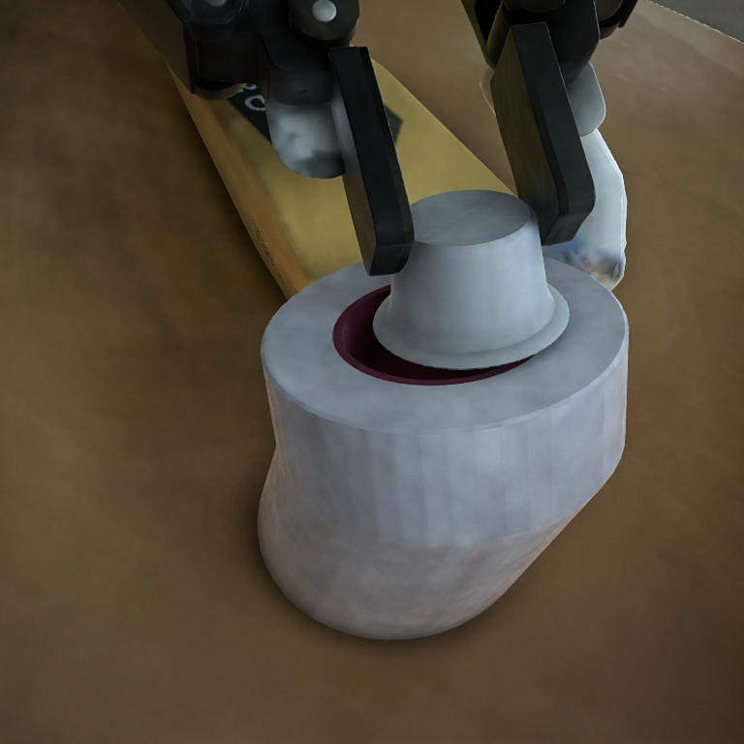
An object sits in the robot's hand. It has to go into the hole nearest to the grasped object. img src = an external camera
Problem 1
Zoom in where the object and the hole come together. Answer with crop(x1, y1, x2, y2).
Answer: crop(200, 0, 660, 460)
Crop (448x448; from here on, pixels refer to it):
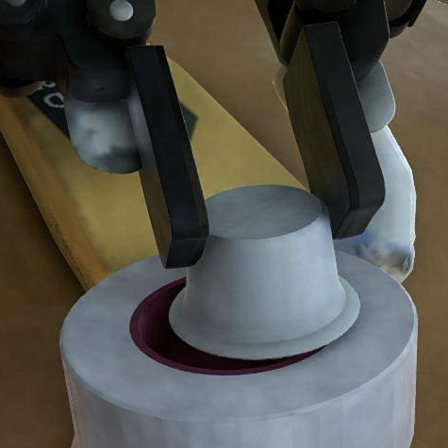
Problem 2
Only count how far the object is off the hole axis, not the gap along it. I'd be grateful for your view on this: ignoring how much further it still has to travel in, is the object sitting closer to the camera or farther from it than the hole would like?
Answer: farther
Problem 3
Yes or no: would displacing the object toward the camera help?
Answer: Yes
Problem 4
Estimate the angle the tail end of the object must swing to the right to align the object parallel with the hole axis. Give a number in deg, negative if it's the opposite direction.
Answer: 1
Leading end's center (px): (263, 310)
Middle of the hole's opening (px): (235, 316)
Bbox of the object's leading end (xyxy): [169, 265, 359, 361]
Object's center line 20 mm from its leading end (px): (257, 221)
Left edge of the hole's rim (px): (138, 323)
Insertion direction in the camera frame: [0.10, 0.84, 0.53]
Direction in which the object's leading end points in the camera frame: [0.11, 0.84, 0.53]
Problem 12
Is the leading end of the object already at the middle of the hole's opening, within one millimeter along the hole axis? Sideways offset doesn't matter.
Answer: Yes
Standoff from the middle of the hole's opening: 0.8 mm
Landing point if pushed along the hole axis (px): (263, 313)
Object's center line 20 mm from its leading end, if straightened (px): (258, 221)
